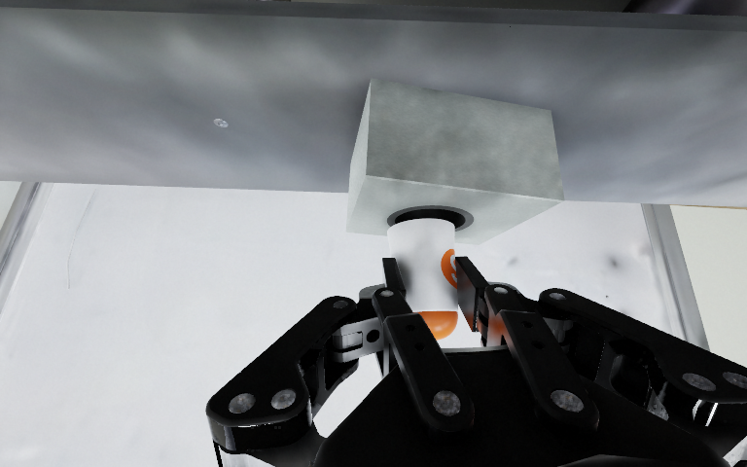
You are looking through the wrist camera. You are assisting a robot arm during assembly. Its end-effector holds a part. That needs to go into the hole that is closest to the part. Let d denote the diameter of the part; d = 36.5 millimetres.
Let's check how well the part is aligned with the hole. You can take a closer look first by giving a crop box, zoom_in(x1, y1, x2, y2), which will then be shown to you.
zoom_in(330, 180, 540, 390)
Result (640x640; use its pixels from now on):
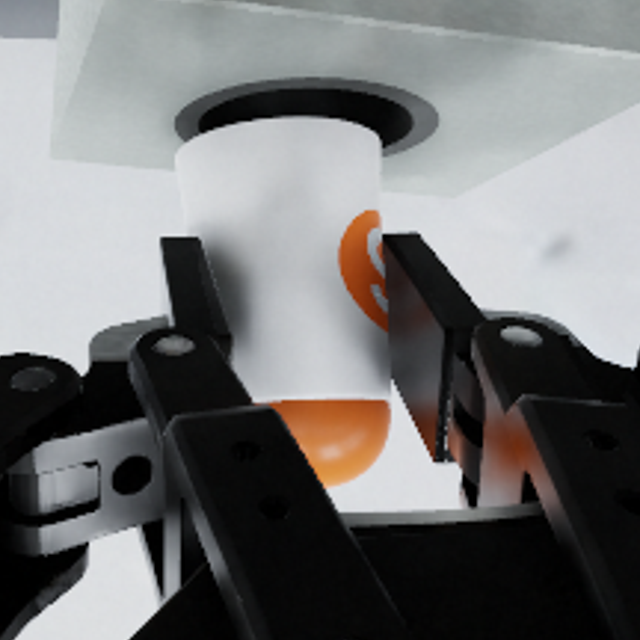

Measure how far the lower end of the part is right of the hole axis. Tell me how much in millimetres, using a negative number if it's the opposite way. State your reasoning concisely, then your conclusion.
Leading end at (276, 154), hole at (303, 127)
Gap along the axis ≈ 3.8 mm
Pushed straight in, it lands at (276, 134)
Its miss has a component of 27.7 px left
Scale that way ≈ 5.65 px/mm
Offset = 27.7 / 5.65 = 4.9 mm
So: -4.9

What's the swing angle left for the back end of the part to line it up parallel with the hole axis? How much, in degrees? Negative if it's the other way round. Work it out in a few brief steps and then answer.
Leading end at (276, 154)
50 mm back along its center line: (301, 442)
If it were straight, that would be at (277, 443)
The difference has a component of 24.1 px right
At about 6.19 px/mm, that's 24.1 / 6.19 = 3.9 mm
Its back end leans asin(3.9 / 50) = 4° that way, so its leading end points left
So: 4

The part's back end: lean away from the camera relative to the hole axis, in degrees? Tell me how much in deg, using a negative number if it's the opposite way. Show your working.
If it were straight, the part would be seen about 72° from end-on
It's seen about 71° from end-on
Its back end leans 72 - 71 = 1° closer to the camera, so its leading end points farther from the camera
So: -1
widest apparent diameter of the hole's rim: 216 px
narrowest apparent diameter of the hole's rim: 72 px
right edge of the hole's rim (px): (413, 126)
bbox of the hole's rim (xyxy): [197, 87, 413, 160]
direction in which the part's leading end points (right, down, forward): [-0.03, -0.95, 0.32]
